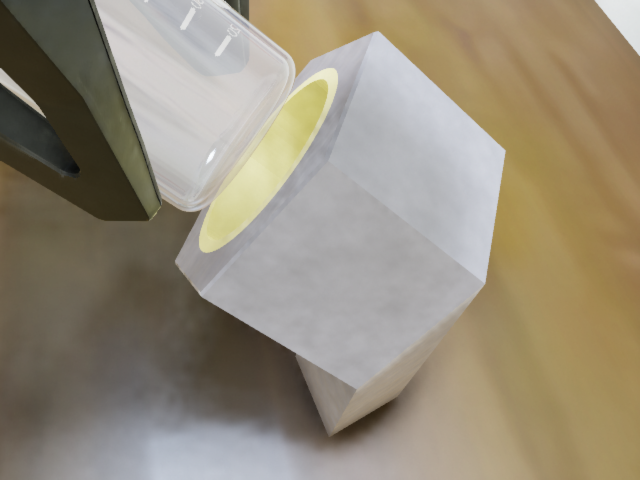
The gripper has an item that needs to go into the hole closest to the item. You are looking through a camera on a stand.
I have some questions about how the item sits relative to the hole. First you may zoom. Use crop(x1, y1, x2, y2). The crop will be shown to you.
crop(70, 0, 430, 360)
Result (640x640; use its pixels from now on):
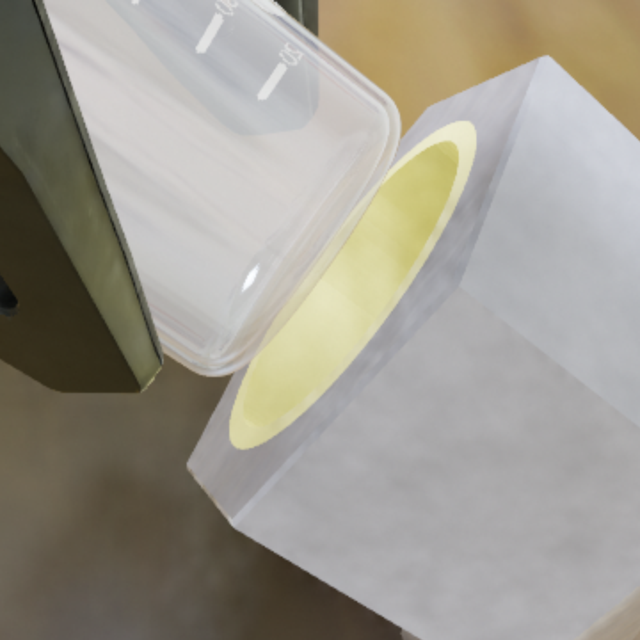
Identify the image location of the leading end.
(316, 253)
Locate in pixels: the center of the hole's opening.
(345, 281)
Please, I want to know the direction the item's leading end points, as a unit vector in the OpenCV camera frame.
[0.78, 0.54, 0.31]
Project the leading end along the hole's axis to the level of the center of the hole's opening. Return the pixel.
(348, 277)
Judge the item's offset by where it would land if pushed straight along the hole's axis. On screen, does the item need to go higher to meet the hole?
No
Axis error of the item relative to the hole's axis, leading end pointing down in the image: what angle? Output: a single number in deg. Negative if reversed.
-1
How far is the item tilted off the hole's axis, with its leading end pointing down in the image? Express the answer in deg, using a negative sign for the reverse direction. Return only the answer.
-1
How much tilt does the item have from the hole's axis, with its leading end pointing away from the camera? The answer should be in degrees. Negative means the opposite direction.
-4
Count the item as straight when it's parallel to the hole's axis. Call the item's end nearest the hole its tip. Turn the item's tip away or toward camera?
away
